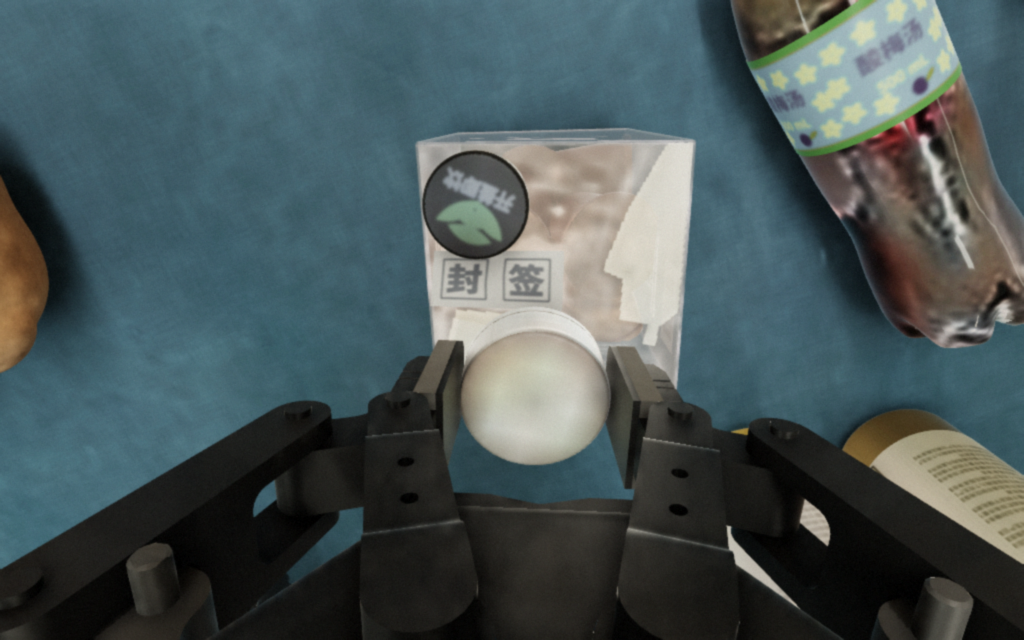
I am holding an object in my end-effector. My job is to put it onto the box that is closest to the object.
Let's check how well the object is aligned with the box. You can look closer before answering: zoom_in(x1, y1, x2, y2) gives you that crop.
zoom_in(150, 0, 740, 590)
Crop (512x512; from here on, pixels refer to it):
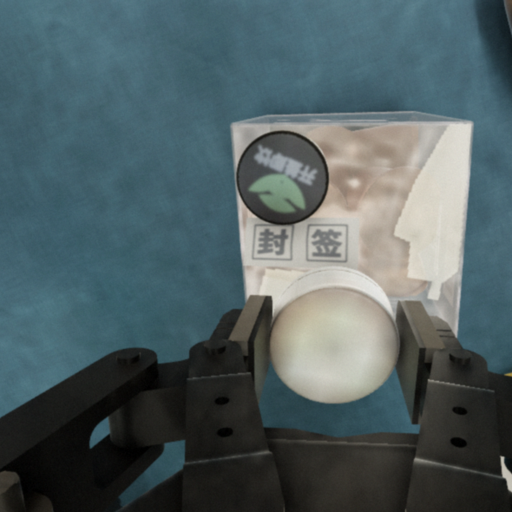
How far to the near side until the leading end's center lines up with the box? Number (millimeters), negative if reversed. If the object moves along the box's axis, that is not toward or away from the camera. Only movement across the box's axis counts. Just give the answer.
+22
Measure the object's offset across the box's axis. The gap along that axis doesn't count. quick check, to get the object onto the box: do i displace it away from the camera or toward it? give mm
toward the camera, 22 mm
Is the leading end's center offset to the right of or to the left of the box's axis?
left
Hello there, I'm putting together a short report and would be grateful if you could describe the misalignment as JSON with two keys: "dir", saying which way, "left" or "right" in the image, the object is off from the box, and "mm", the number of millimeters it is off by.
{"dir": "left", "mm": 10}
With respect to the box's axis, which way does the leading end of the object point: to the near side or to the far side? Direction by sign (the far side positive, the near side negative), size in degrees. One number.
+1.2
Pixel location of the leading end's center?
(332, 323)
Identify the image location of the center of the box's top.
(352, 241)
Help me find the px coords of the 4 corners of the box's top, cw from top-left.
(229, 123), (476, 115), (457, 341), (248, 346)
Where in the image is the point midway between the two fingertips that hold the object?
(333, 332)
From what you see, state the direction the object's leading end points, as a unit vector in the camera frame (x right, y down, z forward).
[0.02, -0.33, 0.94]
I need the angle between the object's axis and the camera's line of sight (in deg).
24.6 degrees
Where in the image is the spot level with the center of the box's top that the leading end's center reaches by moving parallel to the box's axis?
(331, 301)
